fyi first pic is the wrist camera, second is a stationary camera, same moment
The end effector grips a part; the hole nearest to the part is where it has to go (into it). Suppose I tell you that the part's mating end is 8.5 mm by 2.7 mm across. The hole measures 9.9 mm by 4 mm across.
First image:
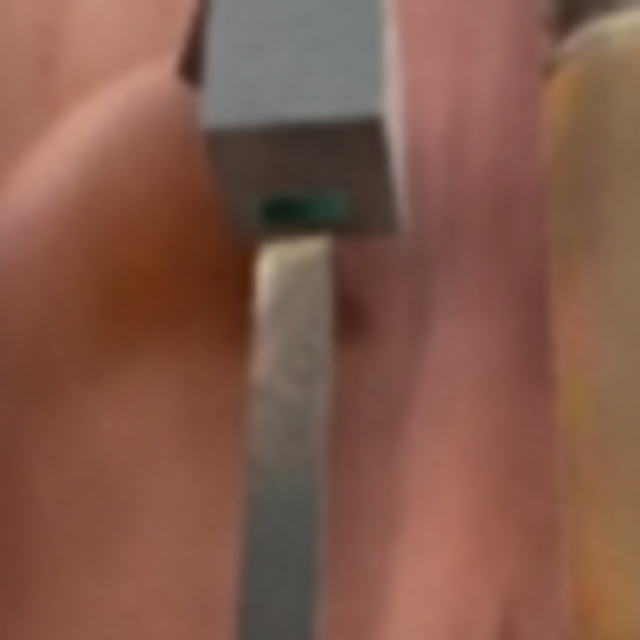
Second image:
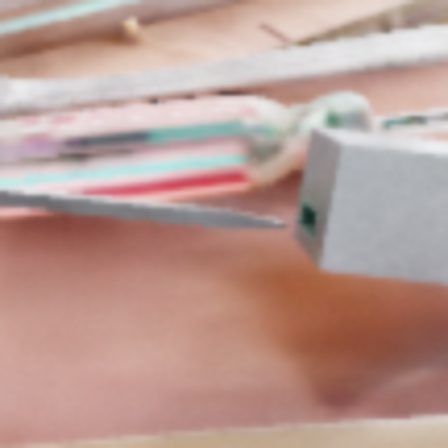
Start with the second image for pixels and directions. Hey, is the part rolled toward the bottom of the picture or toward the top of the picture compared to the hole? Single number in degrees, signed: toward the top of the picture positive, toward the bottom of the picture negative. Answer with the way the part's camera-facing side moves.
7
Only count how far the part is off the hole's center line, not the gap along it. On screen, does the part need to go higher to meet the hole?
Yes
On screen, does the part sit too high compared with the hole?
No
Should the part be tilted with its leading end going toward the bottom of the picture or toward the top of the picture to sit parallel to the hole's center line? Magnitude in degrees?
1° down
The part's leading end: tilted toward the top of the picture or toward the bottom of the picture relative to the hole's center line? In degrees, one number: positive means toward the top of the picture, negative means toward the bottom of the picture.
1
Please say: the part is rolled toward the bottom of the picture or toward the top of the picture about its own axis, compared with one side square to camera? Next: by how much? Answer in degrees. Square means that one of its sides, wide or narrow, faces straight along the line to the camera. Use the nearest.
Hard to tell from this view: somewhere between 8° up and 32° down. A closer look or another angle would help.
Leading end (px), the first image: (296, 240)
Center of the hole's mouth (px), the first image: (299, 209)
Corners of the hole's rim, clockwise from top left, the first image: (255, 201), (337, 195), (342, 218), (261, 224)
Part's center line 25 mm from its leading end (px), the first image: (290, 387)
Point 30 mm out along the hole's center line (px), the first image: (292, 381)
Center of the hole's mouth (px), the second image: (308, 218)
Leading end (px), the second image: (281, 223)
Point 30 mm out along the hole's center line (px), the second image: (135, 199)
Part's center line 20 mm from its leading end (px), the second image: (167, 212)
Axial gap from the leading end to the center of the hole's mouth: 4.3 mm
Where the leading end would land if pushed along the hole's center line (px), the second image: (306, 226)
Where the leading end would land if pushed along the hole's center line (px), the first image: (297, 218)
